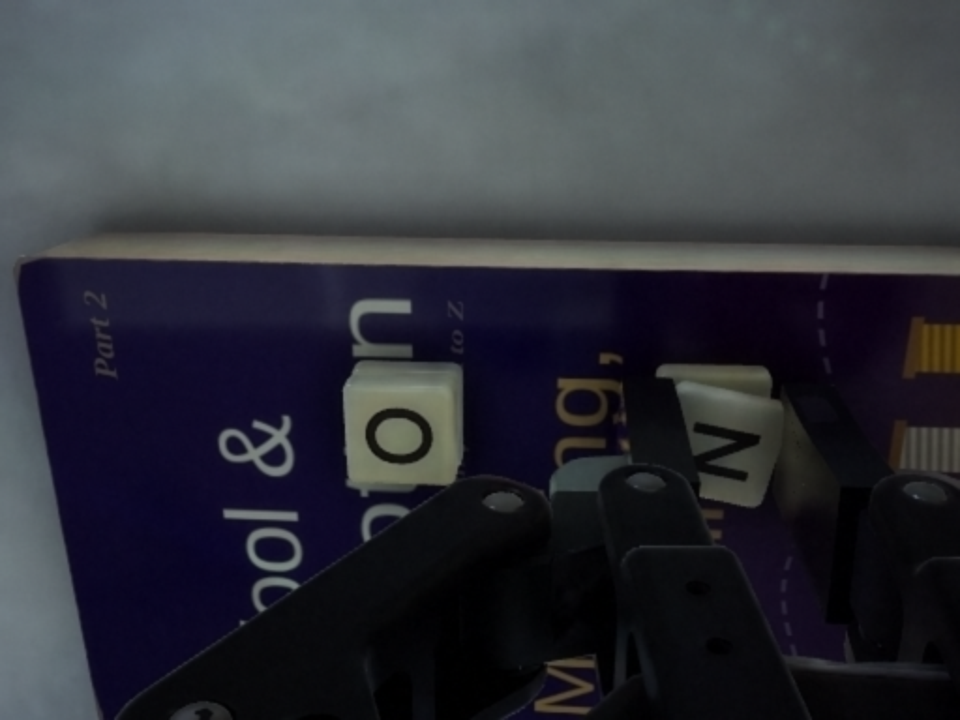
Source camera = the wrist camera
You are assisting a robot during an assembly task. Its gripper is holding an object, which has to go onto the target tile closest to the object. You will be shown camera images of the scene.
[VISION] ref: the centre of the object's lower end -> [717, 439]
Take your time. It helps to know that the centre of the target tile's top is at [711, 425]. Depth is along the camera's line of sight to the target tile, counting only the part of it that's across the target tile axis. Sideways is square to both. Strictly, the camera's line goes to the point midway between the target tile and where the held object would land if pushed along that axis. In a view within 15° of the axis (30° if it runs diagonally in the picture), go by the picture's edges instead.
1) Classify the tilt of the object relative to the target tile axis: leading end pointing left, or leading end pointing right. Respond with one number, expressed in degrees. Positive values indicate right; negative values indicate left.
1.0
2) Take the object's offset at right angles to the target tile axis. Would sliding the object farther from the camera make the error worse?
Yes
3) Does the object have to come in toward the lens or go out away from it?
in
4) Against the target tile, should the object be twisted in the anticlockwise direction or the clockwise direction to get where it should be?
anticlockwise
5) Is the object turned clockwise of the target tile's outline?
Yes.
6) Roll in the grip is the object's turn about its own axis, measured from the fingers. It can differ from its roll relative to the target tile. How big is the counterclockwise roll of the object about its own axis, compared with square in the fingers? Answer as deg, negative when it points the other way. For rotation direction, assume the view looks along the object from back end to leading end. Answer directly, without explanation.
-10.5
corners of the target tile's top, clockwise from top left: [658, 372], [774, 374], [763, 476], [651, 473]
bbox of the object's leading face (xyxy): [648, 378, 789, 498]
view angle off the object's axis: 28.0°
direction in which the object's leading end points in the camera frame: [0.09, -0.38, 0.92]
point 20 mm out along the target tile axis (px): [730, 482]
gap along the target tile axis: 1 mm
